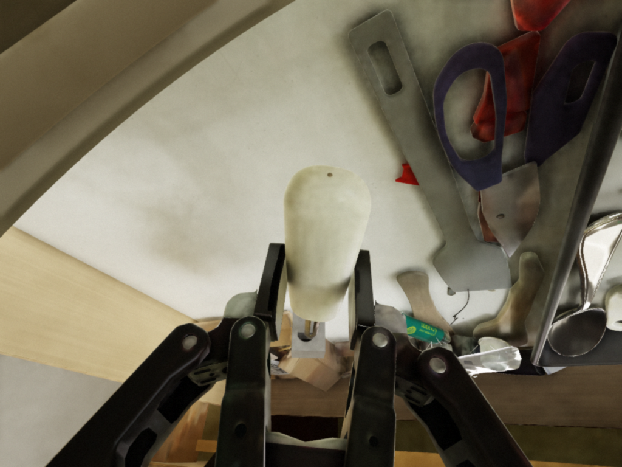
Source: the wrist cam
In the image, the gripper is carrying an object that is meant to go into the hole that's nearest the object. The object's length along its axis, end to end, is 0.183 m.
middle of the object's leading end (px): [310, 338]
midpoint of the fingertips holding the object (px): [320, 259]
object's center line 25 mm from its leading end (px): [311, 328]
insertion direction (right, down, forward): [-0.03, 0.57, 0.82]
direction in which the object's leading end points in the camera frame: [-0.04, 0.55, 0.84]

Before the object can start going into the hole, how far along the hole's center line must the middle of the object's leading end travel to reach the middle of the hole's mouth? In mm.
Hard to tell at this size: about 0 to 17 mm. A closer look would help.
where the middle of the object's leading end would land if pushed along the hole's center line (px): [310, 341]
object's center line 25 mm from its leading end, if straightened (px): [311, 327]
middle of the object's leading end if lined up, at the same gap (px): [306, 333]

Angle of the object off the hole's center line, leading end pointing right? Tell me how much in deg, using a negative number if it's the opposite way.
-1

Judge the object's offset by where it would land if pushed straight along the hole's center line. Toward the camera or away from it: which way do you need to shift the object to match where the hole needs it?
Away

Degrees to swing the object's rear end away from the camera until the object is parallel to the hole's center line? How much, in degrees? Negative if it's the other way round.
1
